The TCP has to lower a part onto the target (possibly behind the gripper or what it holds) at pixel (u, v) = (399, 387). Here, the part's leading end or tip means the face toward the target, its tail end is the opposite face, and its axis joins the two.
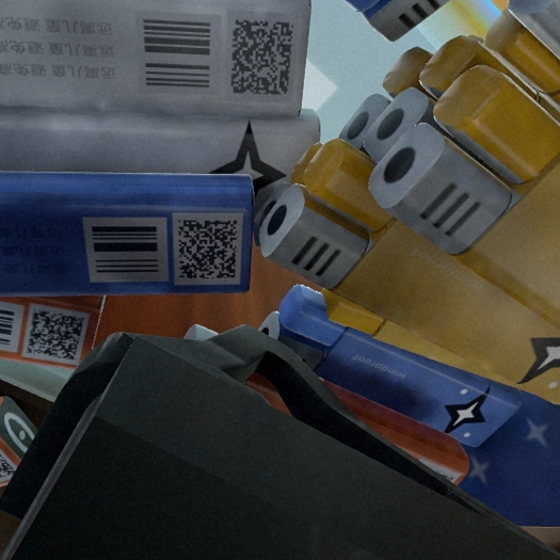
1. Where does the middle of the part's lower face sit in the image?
(309, 414)

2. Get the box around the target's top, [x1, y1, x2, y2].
[253, 305, 527, 451]

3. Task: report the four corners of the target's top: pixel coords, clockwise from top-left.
(302, 305), (527, 404), (475, 451), (253, 368)

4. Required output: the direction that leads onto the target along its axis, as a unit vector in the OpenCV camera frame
[-0.10, -0.45, 0.89]

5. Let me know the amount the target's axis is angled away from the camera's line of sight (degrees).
52

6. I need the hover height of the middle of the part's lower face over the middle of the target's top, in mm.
6

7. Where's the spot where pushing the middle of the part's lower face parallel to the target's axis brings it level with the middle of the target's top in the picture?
(305, 395)

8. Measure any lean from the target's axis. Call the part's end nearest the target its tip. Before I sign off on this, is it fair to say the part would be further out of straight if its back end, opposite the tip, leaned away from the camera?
No

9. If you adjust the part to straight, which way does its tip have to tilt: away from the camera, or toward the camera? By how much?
Toward the camera, 9 degrees

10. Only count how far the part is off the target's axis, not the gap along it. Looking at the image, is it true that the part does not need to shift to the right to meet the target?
No

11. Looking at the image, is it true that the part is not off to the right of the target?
Yes

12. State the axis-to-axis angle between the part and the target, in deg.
9
